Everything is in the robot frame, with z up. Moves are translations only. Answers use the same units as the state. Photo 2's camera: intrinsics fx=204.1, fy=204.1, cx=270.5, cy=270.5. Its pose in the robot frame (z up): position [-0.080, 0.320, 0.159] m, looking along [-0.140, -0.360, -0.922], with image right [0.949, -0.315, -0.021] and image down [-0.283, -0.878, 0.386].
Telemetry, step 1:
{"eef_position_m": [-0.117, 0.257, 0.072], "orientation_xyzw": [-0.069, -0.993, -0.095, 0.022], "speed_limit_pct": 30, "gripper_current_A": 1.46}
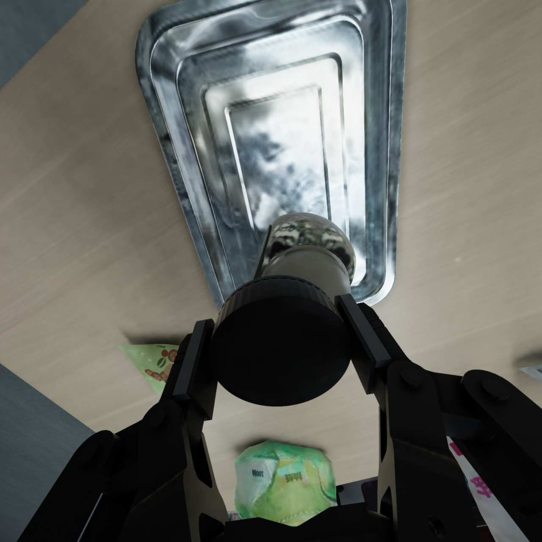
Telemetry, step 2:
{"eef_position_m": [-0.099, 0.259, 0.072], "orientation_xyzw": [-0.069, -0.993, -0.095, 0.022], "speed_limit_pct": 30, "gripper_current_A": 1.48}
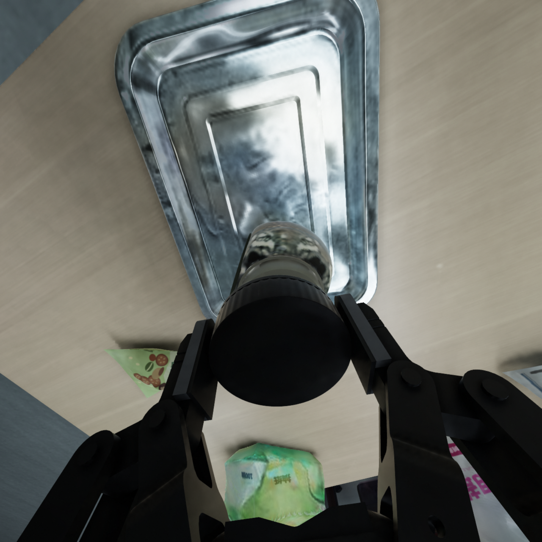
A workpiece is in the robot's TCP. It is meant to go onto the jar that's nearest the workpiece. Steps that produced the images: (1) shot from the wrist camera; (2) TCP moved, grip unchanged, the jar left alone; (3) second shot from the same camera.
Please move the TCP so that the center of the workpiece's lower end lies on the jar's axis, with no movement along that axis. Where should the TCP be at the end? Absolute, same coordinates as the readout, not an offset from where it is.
[-0.098, 0.255, 0.072]
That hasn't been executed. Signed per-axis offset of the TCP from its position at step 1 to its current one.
[0.018, 0.002, 0.000]
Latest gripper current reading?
1.48 A
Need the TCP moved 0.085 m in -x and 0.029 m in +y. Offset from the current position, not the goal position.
[-0.085, 0.029, 0.000]
